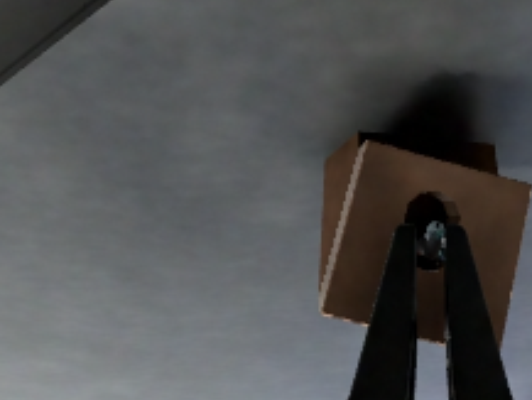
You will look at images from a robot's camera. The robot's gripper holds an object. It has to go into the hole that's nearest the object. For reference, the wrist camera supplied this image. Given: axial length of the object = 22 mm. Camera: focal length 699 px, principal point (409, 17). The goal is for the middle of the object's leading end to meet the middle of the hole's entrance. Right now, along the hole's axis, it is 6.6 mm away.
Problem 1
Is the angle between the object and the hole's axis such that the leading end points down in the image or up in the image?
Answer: down
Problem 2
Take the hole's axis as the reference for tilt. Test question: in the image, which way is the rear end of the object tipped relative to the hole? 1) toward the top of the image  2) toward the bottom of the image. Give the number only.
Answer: 1
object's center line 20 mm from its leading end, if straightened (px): (451, 261)
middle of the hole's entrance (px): (432, 218)
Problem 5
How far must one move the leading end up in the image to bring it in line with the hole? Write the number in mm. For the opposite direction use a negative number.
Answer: +6
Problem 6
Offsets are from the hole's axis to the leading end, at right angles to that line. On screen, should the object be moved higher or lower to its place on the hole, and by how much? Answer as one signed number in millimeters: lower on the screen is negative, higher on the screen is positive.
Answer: +6 mm
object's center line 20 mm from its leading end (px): (435, 233)
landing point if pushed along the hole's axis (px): (424, 251)
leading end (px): (430, 254)
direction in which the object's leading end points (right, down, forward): [-0.02, 0.47, 0.88]
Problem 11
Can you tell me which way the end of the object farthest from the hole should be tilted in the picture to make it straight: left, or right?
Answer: Right
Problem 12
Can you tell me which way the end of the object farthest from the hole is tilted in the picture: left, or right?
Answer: Left
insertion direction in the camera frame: [-0.14, 0.26, 0.96]
